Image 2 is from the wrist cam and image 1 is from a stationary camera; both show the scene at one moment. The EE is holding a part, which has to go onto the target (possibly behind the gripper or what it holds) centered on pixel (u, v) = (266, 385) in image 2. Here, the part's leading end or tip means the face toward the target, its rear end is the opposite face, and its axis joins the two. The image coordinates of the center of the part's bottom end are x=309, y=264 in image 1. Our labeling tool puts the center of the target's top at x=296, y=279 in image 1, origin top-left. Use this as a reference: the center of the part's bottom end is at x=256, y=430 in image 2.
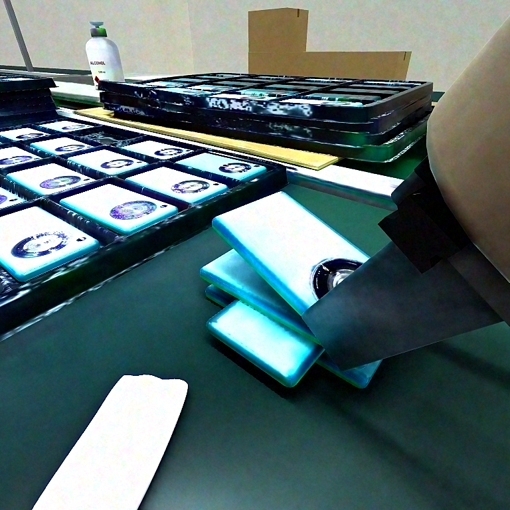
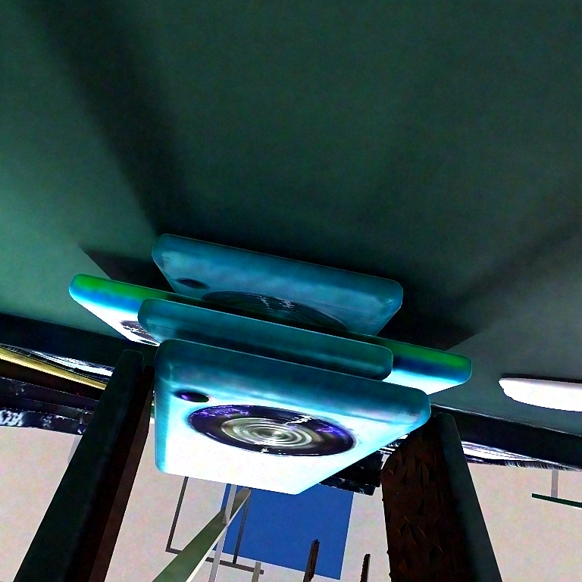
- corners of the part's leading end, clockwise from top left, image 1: x=209, y=226, x=280, y=197, x=424, y=308, x=357, y=374
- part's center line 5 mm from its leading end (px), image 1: x=312, y=258
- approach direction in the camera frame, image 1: [0.01, 0.84, 0.55]
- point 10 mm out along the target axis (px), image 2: x=258, y=417
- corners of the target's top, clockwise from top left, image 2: x=134, y=328, x=387, y=382, x=333, y=414, x=206, y=386
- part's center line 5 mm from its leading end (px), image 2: x=253, y=448
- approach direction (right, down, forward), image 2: [0.21, -0.93, 0.30]
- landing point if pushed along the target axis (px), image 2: x=267, y=382
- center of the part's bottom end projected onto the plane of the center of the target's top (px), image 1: x=307, y=285

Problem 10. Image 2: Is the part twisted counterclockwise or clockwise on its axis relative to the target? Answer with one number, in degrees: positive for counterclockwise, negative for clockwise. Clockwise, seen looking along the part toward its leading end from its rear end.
-10

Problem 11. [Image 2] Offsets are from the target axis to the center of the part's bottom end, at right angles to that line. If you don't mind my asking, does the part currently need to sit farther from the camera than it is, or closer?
farther

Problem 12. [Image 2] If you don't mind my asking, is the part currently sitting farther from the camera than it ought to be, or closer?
closer

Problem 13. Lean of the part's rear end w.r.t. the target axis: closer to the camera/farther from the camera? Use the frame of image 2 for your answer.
closer

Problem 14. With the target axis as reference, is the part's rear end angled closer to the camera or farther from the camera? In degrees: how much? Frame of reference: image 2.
14° closer

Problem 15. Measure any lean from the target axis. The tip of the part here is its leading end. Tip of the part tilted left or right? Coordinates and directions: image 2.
Left
